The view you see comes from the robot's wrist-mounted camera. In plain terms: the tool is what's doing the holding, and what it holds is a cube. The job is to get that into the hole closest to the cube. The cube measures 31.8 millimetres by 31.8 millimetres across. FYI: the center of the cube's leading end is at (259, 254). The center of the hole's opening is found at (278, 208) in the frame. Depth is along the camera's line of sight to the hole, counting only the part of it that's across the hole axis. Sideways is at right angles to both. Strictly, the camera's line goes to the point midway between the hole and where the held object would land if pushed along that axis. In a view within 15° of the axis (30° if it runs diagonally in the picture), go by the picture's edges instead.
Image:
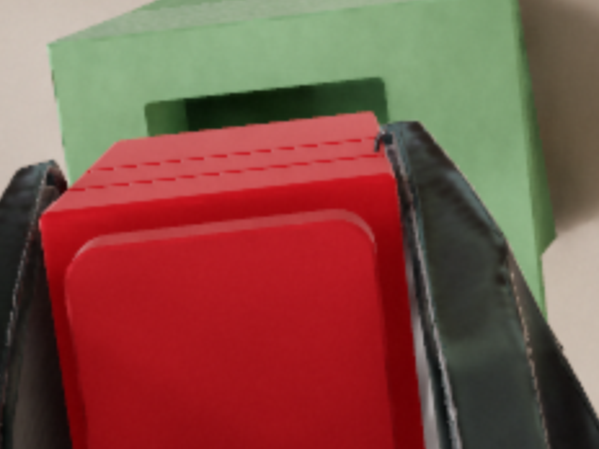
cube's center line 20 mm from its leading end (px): (249, 304)
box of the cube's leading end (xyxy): [111, 110, 403, 393]
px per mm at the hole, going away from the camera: 6.7
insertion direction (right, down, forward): [0.09, -0.16, 0.98]
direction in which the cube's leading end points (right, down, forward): [0.00, -0.12, 0.99]
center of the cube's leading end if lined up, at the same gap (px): (249, 265)
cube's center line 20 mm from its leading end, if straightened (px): (232, 311)
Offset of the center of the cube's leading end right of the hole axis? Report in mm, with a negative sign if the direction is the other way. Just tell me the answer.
0.5
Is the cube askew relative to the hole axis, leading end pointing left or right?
left
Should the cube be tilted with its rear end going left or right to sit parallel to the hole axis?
left
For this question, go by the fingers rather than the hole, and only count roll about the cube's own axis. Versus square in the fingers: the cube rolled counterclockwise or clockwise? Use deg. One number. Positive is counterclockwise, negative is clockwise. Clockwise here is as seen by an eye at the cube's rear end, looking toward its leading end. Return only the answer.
0.2
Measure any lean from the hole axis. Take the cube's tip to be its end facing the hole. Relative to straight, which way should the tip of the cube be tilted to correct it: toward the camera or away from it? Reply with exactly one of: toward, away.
toward
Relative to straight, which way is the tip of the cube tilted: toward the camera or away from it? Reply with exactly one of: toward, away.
away
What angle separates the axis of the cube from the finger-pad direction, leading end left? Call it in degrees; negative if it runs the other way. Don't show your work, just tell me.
-0.5
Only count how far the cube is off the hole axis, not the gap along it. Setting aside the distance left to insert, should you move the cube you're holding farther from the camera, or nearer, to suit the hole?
Farther
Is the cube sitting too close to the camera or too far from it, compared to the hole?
Too close
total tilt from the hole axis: 5.8 degrees
